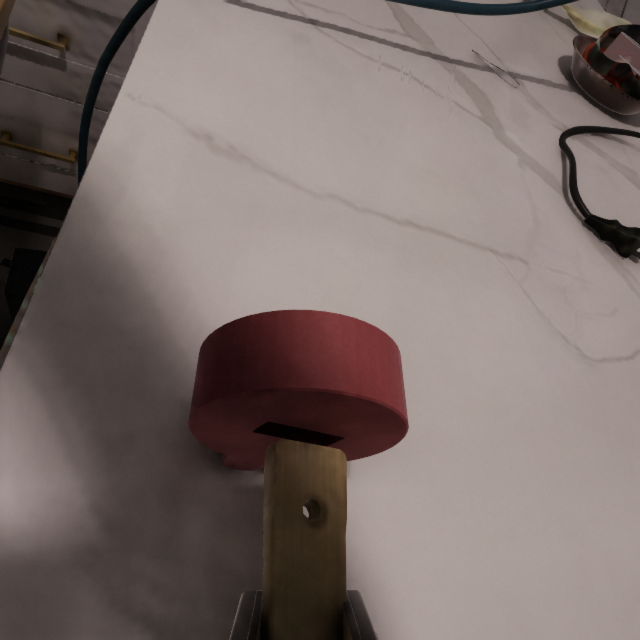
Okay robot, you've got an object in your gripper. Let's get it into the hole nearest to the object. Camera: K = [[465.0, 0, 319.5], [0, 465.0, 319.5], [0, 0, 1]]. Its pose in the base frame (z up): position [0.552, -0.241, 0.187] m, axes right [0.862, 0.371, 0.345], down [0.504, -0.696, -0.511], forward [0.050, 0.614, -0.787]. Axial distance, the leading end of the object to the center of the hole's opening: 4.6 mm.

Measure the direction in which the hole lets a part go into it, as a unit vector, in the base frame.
[-0.40, 0.92, 0.00]
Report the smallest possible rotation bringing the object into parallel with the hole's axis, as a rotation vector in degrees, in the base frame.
[1, 1, 0]
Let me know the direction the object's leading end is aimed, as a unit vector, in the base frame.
[-0.41, 0.91, -0.02]
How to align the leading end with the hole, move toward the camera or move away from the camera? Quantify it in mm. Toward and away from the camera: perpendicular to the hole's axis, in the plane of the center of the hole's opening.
2.8 mm away
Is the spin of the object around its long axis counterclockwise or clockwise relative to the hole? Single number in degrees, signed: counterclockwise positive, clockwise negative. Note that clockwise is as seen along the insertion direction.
3.8
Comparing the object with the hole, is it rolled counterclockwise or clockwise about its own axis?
Counterclockwise
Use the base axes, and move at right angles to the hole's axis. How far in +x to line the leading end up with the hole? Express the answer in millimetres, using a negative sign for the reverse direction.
-1.2
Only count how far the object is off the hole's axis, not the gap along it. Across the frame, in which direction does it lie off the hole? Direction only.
right
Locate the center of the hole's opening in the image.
(299, 434)
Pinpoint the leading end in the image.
(306, 446)
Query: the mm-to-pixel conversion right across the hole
3.1
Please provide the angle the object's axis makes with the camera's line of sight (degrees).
71.2
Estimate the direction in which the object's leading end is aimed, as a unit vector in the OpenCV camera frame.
[-0.02, -0.83, 0.56]
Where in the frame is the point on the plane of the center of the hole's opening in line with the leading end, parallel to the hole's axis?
(306, 432)
